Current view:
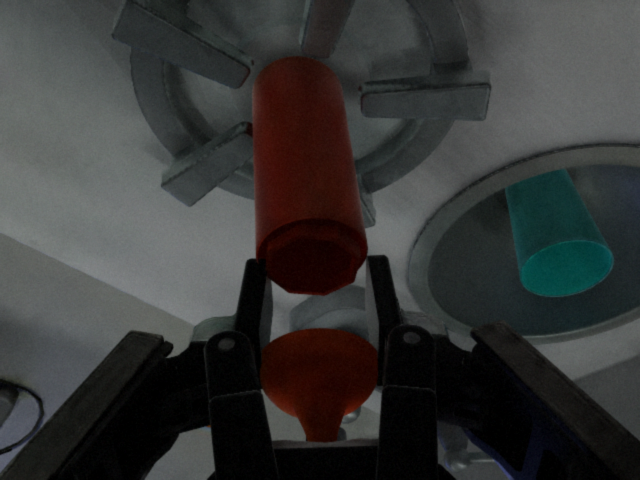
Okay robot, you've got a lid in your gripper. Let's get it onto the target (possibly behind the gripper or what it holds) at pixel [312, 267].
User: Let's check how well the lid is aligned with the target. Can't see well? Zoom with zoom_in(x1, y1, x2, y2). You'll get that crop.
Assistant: zoom_in(140, 170, 450, 480)
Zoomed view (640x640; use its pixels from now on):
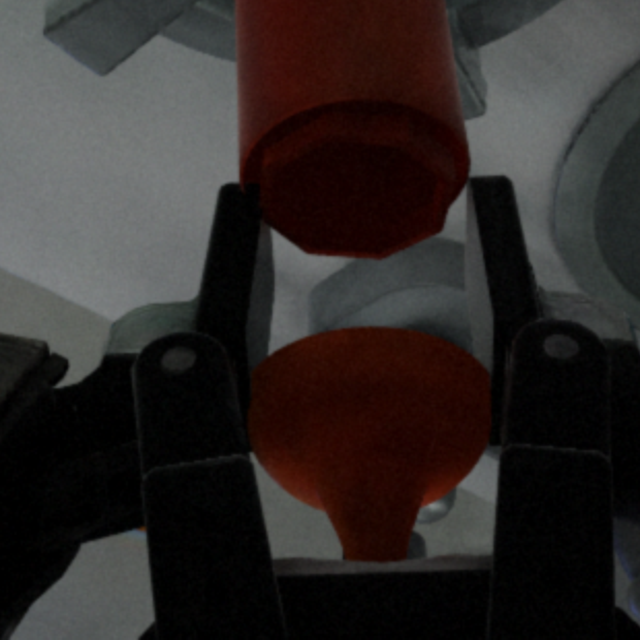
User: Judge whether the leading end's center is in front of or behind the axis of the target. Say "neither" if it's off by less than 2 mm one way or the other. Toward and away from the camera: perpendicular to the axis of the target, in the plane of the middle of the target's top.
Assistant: Behind
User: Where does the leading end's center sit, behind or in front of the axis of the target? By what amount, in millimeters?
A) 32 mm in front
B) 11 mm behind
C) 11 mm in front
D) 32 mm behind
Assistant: B
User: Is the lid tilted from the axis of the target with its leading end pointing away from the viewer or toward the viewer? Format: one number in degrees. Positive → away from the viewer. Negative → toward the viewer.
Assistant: +4
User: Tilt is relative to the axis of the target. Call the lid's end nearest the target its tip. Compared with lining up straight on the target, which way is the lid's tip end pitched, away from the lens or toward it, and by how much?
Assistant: Away from the lens, 4°
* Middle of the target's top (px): (355, 200)
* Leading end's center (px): (368, 402)
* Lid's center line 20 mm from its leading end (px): (368, 534)
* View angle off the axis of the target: 51°
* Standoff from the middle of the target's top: 27 mm
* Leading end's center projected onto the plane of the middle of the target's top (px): (367, 246)
